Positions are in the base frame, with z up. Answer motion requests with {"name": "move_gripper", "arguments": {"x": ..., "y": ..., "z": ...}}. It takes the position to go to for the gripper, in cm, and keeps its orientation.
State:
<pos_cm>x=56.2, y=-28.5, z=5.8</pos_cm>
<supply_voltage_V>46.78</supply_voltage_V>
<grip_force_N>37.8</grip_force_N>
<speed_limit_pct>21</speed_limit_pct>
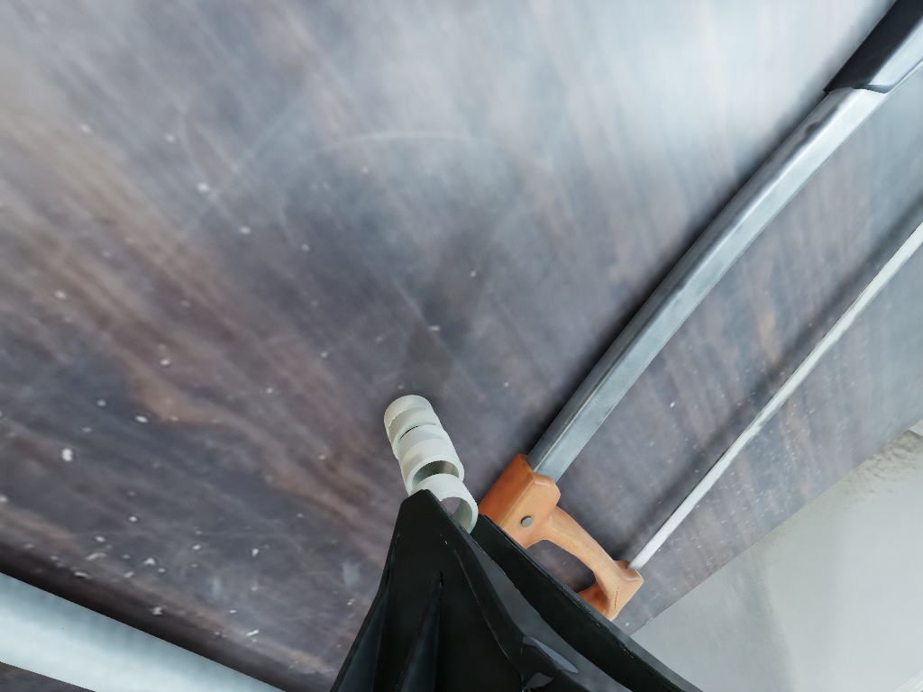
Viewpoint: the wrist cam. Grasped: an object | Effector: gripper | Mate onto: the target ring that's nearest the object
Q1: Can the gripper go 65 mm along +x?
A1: {"name": "move_gripper", "arguments": {"x": 62.7, "y": -28.5, "z": 5.8}}
